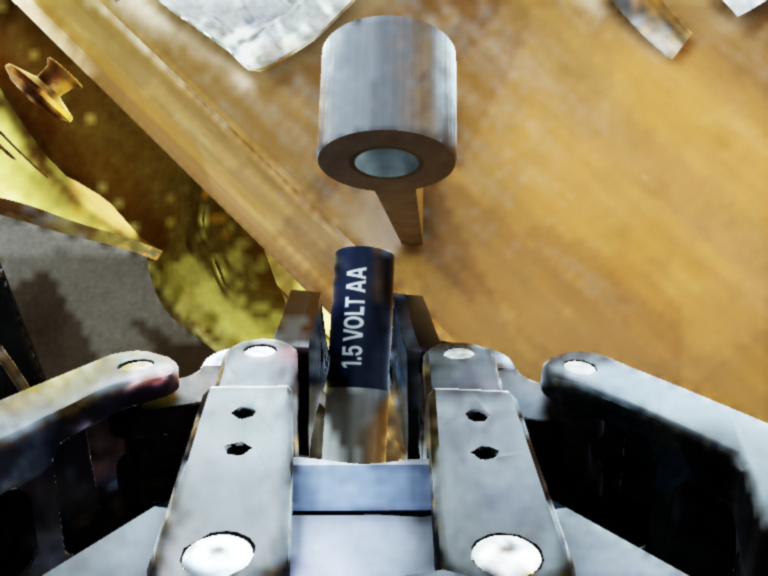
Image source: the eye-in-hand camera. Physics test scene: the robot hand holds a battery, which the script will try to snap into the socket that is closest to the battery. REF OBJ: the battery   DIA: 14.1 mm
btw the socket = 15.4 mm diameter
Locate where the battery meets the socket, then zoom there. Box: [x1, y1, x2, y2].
[120, 100, 520, 500]
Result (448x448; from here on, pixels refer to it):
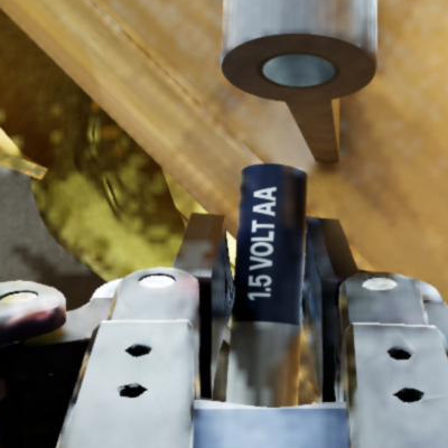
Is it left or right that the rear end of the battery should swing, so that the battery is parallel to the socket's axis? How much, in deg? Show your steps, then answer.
Leading end at x=274, y=171
30 mm back along its center line: x=266, y=314
If it were straight, that would be at x=270, y=313
The difference has a component of 3.6 px left
At about 4.97 px/mm, that's 3.6 / 4.97 = 0.7 mm
Its rear end leans asin(0.7 / 30) = 1° that way, so its leading end points right
Answer: right, 1°
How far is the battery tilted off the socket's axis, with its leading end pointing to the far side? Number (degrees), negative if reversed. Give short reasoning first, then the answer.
If it were straight, the battery would be seen about 71° from end-on
It's seen about 74° from end-on
Its rear end leans 74 - 71 = 3° to the far side, so its leading end points to the near side
Answer: -3
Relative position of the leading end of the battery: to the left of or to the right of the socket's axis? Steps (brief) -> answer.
Leading end at x=274, y=171, socket at x=298, y=71
Gap along the axis ≈ 22.0 mm
Pushed straight in, it lands at x=277, y=76
Its miss has a component of 21.1 px left
Scale that way ≈ 4.62 px/mm
Offset = 21.1 / 4.62 = 4.6 mm
Answer: left
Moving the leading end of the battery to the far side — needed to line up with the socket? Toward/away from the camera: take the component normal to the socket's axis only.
no
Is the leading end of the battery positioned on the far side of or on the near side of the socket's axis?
far side
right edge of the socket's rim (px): x=334, y=72
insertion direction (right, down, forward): [0.02, -0.96, 0.28]
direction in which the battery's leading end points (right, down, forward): [0.05, -0.97, 0.23]
